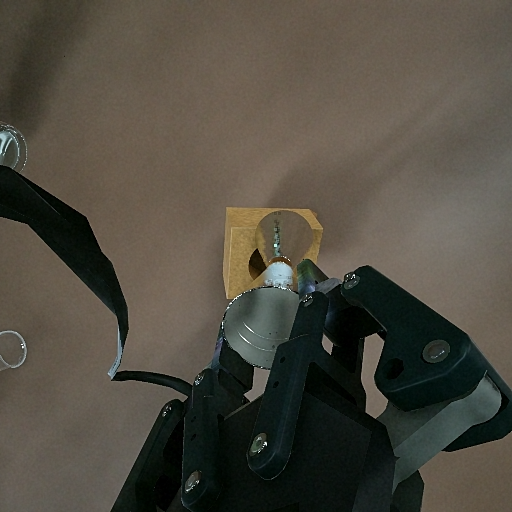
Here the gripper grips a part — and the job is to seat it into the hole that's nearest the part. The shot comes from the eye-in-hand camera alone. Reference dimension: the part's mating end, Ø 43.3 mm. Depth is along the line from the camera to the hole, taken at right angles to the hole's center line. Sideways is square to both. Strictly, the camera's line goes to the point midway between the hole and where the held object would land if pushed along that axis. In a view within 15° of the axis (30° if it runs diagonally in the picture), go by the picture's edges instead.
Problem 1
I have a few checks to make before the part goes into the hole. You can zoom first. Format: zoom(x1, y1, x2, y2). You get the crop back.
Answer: zoom(170, 130, 480, 440)
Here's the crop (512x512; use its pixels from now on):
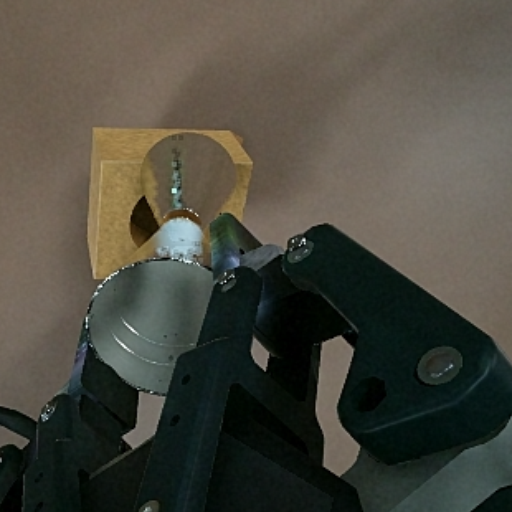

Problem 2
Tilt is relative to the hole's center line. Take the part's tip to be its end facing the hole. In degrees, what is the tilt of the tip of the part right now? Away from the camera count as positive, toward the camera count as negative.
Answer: +10.9°

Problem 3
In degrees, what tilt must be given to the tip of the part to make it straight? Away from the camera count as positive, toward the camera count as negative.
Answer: -10.9°

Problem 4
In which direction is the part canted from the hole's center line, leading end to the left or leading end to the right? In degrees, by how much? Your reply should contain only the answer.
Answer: 12.6 deg right

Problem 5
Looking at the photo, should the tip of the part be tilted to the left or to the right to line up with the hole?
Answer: To the left.

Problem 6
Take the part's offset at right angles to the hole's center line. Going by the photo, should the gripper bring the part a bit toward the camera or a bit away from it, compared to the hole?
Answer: A bit away from the camera, 24 mm.

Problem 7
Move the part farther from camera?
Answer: Yes
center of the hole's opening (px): (175, 222)
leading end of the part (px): (187, 178)
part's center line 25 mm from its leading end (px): (185, 200)
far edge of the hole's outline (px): (191, 256)
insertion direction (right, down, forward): [-0.16, -0.49, 0.86]
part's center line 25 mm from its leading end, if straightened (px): (201, 205)
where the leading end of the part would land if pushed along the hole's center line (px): (184, 171)
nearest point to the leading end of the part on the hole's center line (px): (178, 229)
